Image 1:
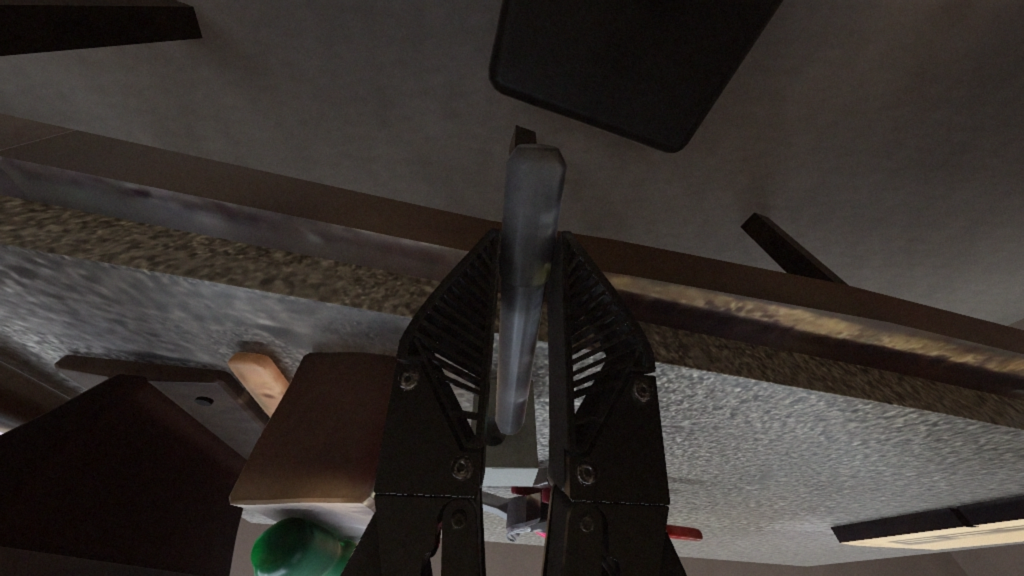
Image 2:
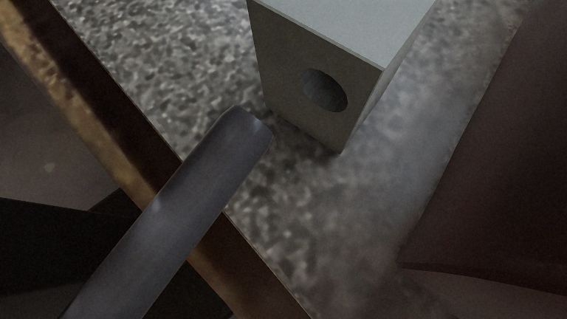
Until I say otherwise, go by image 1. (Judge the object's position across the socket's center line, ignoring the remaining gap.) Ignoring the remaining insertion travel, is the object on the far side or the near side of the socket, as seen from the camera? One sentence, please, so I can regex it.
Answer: It is on the near side.

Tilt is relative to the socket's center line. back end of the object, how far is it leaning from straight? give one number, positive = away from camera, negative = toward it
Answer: +7°

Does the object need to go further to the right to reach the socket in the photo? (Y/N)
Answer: N
